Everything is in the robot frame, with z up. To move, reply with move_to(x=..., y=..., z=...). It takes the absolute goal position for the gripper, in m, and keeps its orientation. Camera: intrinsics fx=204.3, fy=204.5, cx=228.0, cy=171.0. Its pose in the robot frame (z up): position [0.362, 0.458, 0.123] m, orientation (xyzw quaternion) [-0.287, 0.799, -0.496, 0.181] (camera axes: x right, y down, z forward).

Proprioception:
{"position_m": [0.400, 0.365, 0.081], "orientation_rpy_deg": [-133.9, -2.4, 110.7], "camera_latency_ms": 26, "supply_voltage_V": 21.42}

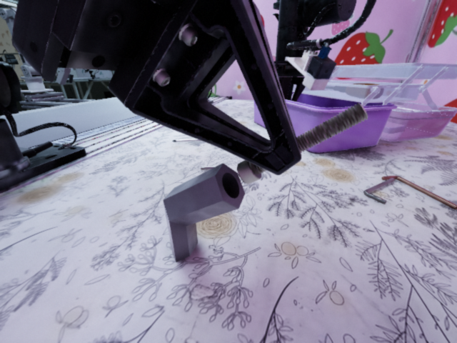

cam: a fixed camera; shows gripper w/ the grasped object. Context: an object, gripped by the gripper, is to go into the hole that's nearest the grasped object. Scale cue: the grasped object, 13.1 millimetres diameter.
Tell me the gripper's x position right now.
0.400
